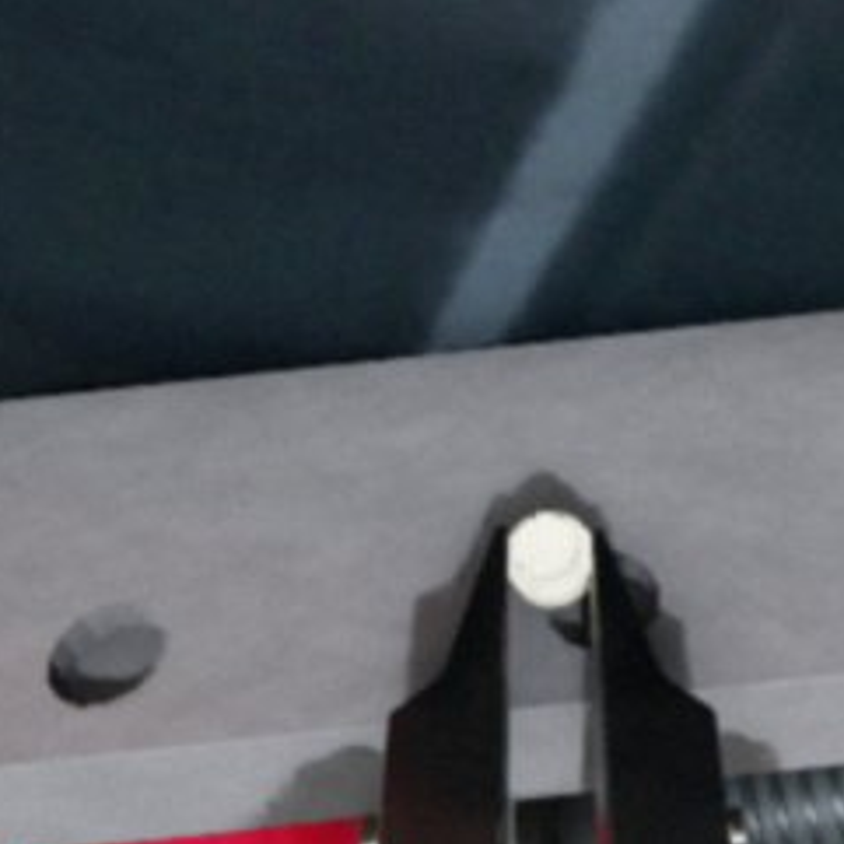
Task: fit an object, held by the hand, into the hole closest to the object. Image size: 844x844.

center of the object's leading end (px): (553, 565)
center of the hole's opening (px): (601, 598)
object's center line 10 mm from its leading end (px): (544, 544)
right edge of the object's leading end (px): (596, 555)
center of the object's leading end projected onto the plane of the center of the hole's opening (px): (557, 582)
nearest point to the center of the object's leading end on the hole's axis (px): (598, 581)
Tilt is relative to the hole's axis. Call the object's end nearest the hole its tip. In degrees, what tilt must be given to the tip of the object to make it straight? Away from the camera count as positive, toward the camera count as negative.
-19°
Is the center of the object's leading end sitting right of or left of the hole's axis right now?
left
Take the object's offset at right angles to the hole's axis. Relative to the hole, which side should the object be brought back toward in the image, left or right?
Right
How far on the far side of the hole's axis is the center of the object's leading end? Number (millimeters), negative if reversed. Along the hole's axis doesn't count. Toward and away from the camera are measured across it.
+4.1
